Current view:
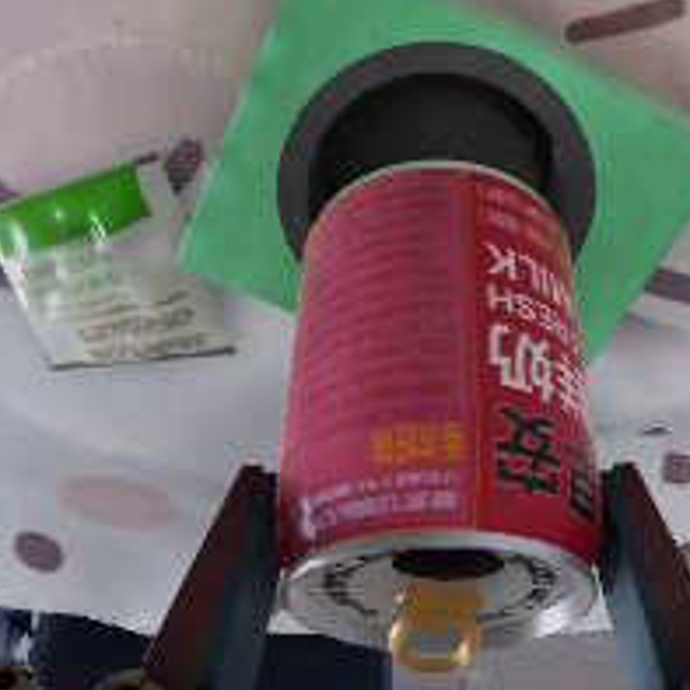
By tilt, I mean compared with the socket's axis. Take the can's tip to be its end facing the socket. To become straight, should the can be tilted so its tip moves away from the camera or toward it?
It should be tilted so its tip moves away from the camera.

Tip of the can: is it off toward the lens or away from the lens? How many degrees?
Toward the lens, 20°

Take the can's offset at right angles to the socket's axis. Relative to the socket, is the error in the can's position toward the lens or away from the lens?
Away from the lens

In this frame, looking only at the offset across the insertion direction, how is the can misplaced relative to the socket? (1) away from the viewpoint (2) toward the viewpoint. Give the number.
1
